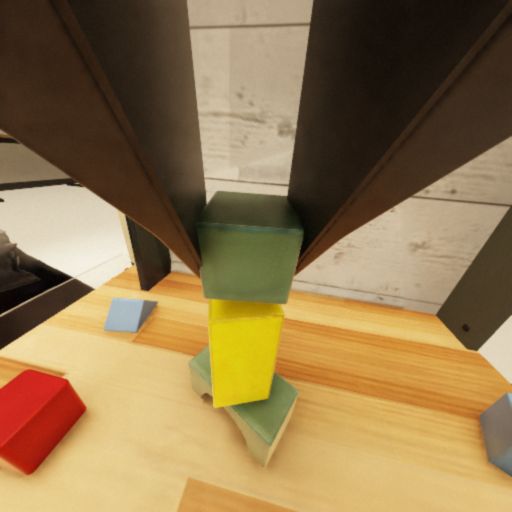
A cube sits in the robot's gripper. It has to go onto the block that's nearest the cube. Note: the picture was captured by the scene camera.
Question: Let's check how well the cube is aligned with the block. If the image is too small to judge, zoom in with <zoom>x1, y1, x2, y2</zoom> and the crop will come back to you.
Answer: <zoom>140, 200, 310, 370</zoom>
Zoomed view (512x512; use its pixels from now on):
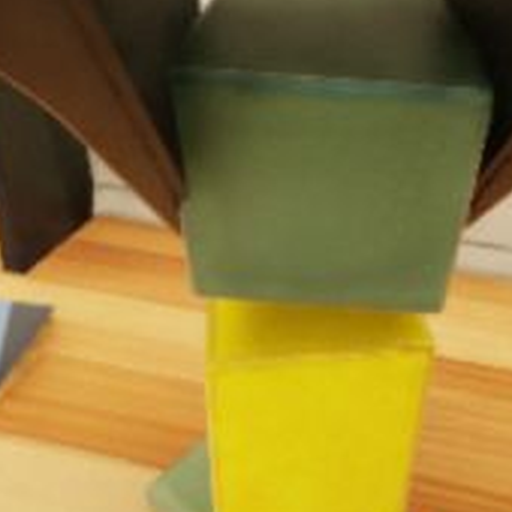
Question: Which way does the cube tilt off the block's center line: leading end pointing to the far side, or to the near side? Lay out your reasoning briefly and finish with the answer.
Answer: Leading end at (325, 226)
20 mm back along its center line: (333, 95)
If it were straight, that would be at (333, 86)
The difference has a component of 7.9 px to the near side
At about 2.94 px/mm, that's 7.9 / 2.94 = 2.7 mm
Its back end leans asin(2.7 / 20) = 8° that way, so its leading end points to the far side
=> Far side
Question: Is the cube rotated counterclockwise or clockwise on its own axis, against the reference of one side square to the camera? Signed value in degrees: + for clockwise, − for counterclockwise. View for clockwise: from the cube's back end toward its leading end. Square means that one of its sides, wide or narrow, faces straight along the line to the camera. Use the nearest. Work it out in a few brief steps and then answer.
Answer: Across its leading end, its midline runs from (217, 219) to (433, 234)
Square to the camera, that would run from (216, 221) to (433, 232)
So it's rolled about 2° clockwise
=> 2
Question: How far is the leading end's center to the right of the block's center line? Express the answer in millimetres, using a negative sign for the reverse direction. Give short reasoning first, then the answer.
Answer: Leading end at (325, 226), block at (311, 279)
Gap along the axis ≈ 8.8 mm
Pushed straight on, it lands at (323, 278)
Its miss has a component of 11.8 px right
Scale that way ≈ 7.04 px/mm
Offset = 11.8 / 7.04 = 1.7 mm
=> 1.7
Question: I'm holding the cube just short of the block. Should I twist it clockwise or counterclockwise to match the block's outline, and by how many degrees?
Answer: Counterclockwise, 12 degrees.
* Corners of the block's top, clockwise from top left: (211, 227), (384, 219), (438, 344), (203, 365)
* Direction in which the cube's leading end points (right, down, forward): [-0.07, 0.81, 0.58]
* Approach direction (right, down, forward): [-0.07, 0.88, 0.46]
